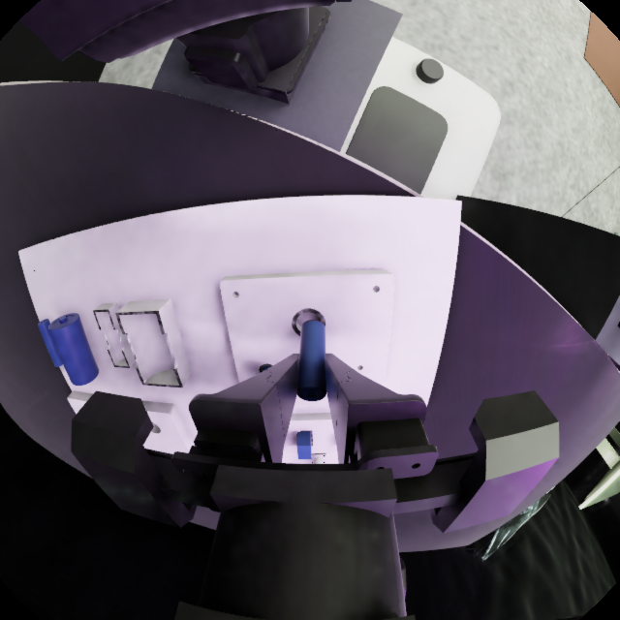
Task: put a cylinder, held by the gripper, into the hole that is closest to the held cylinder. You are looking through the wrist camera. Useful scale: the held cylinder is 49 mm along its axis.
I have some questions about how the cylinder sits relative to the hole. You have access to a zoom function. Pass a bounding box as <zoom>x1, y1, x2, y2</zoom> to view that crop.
<zoom>230, 280, 370, 420</zoom>
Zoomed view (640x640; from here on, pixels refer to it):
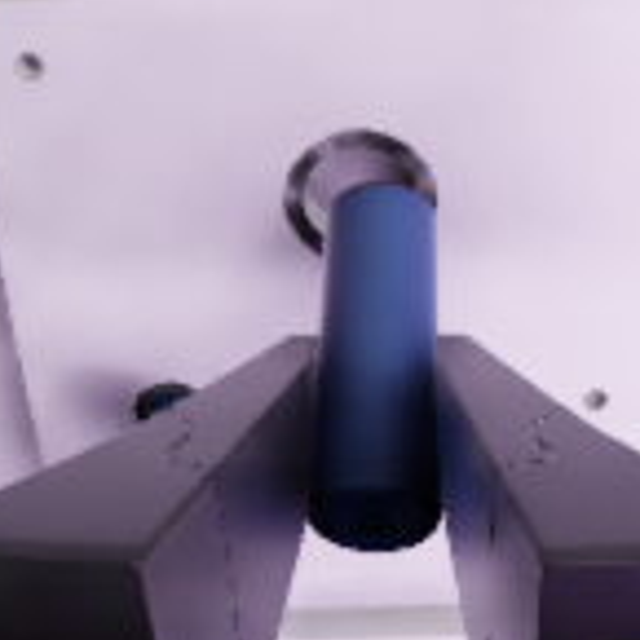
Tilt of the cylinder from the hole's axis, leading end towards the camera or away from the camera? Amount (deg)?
Towards, 18°
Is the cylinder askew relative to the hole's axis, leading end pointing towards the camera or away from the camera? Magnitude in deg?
Towards, 18°
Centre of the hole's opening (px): (360, 199)
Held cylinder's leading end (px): (381, 217)
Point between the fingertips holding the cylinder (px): (387, 357)
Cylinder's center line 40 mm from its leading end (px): (375, 459)
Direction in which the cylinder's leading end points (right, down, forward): [0.03, -0.69, 0.72]
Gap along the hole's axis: 5.8 mm
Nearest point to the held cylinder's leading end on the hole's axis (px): (359, 219)
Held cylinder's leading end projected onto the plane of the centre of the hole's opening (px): (381, 197)
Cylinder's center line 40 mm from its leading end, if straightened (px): (383, 386)
